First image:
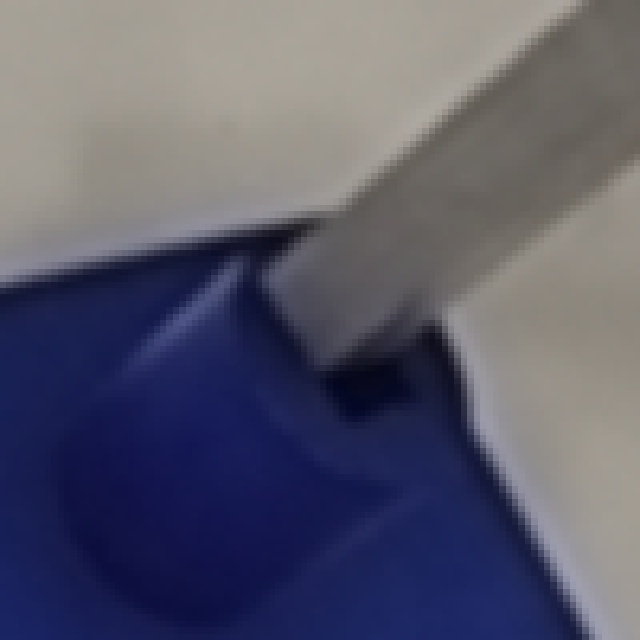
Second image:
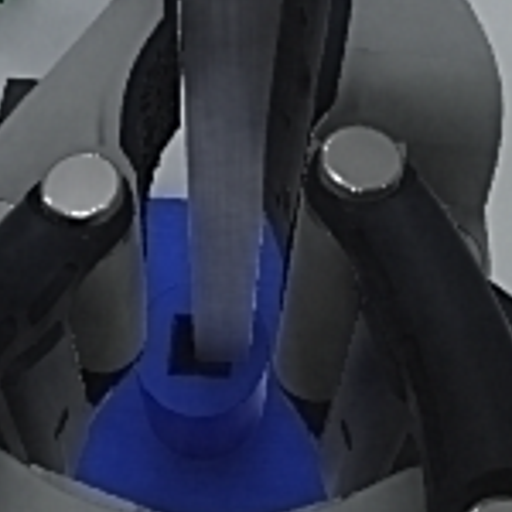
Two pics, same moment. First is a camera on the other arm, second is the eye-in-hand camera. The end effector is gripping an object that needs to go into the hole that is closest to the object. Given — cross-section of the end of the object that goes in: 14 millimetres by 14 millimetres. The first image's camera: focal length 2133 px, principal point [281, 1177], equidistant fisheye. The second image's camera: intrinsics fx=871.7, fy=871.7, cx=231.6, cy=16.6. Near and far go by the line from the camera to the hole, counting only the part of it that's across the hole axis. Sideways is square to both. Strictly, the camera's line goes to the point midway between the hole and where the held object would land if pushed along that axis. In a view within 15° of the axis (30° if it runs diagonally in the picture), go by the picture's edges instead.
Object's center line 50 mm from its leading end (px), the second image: [225, 256]
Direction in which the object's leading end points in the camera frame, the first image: [-0.59, 0.25, 0.77]
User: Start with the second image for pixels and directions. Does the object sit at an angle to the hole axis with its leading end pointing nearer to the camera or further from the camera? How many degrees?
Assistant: Further, 1.8°
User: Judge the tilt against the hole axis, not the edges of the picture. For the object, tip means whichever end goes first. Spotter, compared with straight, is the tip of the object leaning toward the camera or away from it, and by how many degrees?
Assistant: Away from the camera, 1.8°
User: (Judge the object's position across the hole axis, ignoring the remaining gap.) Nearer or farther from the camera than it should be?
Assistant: farther
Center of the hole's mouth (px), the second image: [200, 345]
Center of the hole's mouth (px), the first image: [357, 357]
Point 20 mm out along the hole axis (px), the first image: [464, 272]
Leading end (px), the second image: [222, 334]
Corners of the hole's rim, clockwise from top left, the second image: [175, 315], [231, 318], [228, 376], [169, 372]
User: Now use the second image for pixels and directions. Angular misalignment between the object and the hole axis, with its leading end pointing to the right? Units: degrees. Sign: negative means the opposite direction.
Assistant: -0.8
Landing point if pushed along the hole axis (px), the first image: [319, 321]
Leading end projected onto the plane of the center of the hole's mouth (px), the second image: [222, 336]
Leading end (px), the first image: [324, 317]
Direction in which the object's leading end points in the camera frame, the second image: [-0.02, 0.63, 0.78]
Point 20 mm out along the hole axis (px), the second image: [199, 315]
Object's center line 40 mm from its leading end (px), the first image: [551, 130]
